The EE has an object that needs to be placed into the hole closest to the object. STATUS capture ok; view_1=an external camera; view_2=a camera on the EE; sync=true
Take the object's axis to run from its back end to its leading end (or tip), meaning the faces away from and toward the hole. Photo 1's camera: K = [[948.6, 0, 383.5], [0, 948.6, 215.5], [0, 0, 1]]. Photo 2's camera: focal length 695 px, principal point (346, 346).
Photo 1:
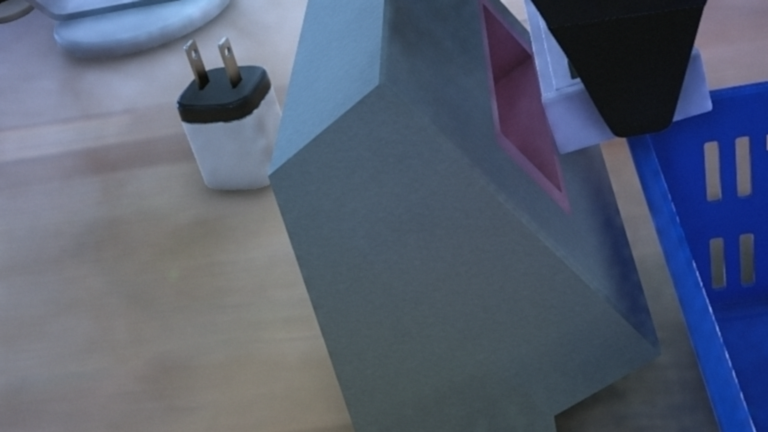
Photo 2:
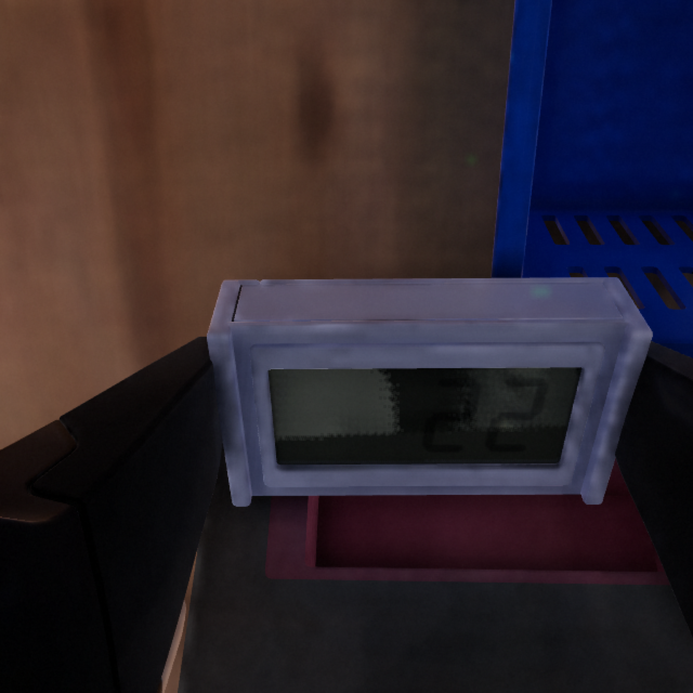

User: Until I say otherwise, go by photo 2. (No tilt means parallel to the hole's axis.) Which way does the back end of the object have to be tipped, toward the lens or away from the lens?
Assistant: Toward the lens

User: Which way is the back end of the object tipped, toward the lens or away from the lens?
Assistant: Away from the lens

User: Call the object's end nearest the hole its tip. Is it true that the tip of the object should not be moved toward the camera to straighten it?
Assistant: Yes

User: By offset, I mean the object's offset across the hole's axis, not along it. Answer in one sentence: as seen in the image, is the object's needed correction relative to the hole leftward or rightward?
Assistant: Its needed correction is rightward.

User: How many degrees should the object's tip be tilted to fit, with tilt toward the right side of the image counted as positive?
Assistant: -5°

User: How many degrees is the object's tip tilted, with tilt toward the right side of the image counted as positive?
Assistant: 5°

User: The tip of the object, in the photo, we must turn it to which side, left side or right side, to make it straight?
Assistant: left

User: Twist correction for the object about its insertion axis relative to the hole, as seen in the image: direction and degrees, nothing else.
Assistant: clockwise 2°

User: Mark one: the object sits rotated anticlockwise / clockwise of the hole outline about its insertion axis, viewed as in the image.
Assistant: anticlockwise
